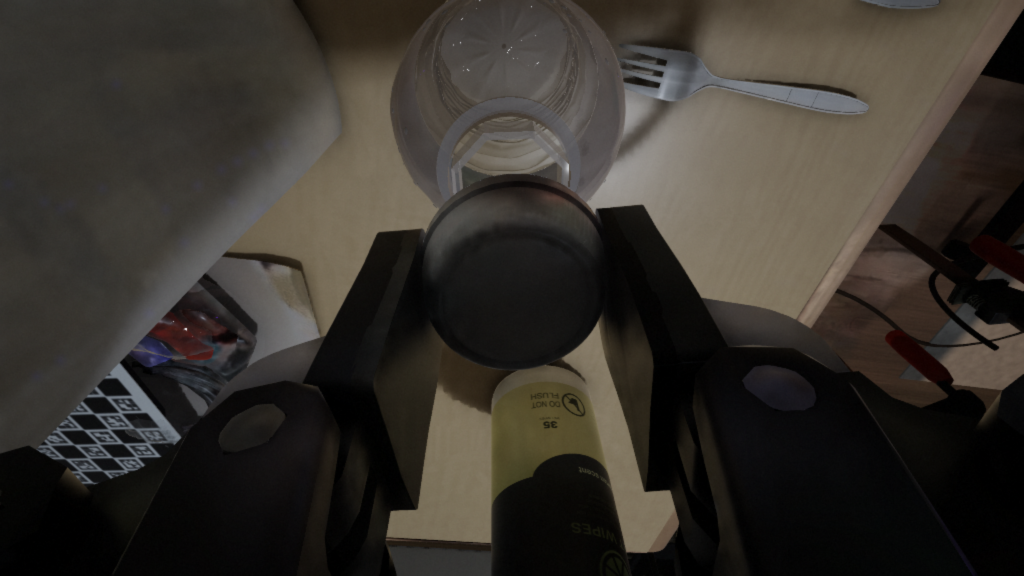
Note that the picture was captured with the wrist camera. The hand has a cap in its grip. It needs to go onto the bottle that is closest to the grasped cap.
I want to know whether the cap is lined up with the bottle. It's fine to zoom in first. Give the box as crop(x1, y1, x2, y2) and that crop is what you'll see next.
crop(360, 80, 660, 380)
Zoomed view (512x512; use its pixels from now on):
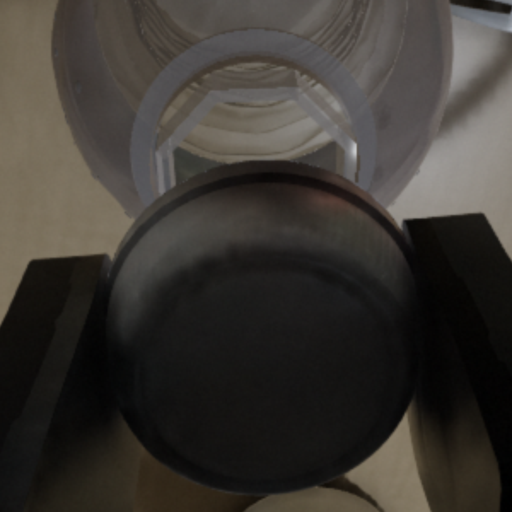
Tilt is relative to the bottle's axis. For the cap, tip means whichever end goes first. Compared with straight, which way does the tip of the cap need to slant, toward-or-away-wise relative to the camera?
Toward the camera
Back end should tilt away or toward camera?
away
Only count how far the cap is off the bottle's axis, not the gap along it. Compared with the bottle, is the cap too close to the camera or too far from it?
Too far
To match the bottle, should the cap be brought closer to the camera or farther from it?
Closer
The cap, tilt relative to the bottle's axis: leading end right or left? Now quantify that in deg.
1° left
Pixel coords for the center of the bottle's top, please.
(257, 187)
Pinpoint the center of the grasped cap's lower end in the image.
(262, 314)
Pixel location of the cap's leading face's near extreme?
(252, 159)
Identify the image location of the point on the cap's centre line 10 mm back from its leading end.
(266, 373)
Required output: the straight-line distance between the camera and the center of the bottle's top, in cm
9.8 cm
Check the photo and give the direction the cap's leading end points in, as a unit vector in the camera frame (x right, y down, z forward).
[-0.04, -0.54, 0.84]
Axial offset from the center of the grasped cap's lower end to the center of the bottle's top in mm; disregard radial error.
24.4 mm
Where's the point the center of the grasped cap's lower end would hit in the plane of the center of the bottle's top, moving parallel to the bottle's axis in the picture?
(255, 206)
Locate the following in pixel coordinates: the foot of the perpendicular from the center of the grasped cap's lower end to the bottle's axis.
(263, 292)
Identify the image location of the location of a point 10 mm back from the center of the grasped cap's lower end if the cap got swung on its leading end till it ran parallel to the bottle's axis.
(265, 376)
